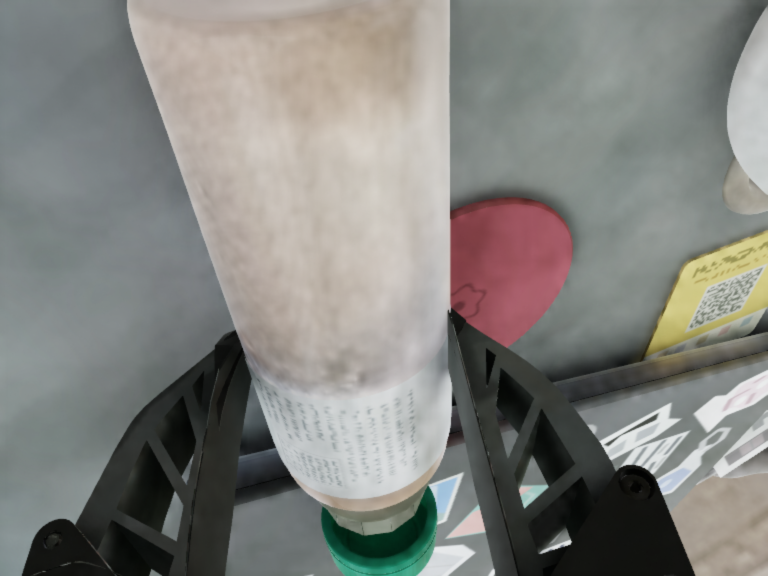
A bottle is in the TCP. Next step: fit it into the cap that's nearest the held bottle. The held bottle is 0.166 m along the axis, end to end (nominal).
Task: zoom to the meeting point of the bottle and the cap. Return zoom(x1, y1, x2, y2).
zoom(170, 136, 610, 576)
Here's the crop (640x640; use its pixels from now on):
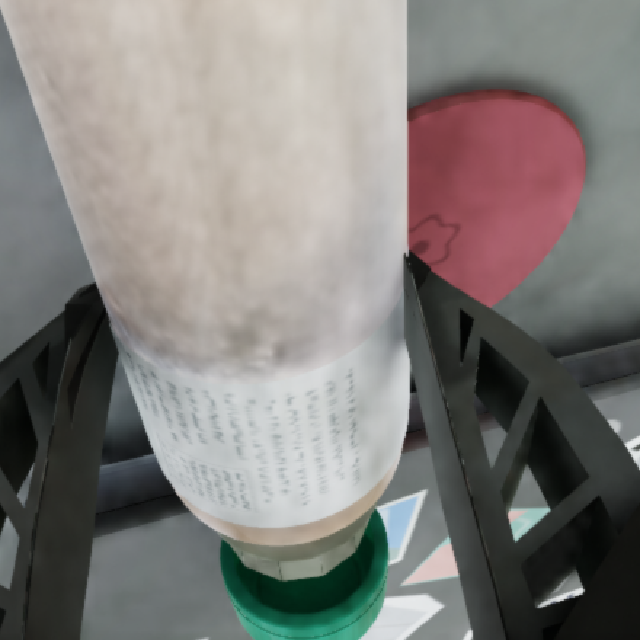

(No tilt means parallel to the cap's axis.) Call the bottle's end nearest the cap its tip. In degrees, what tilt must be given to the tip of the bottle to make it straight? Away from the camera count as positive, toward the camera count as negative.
-2.8°

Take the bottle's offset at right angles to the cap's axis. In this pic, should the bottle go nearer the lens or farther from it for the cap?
Nearer

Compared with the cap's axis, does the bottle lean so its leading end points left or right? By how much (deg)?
right, 0.4°

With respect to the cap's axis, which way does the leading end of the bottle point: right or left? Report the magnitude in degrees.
right, 0.4°
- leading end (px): (295, 509)
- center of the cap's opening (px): (303, 545)
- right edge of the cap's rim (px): (373, 533)
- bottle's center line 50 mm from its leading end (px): (273, 379)
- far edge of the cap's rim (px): (294, 484)
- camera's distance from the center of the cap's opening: 23.8 cm
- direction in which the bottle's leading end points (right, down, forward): [0.08, 0.72, 0.69]
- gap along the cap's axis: 11 mm
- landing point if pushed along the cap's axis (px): (299, 535)
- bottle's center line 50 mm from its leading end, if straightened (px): (273, 369)
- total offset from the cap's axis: 3 mm
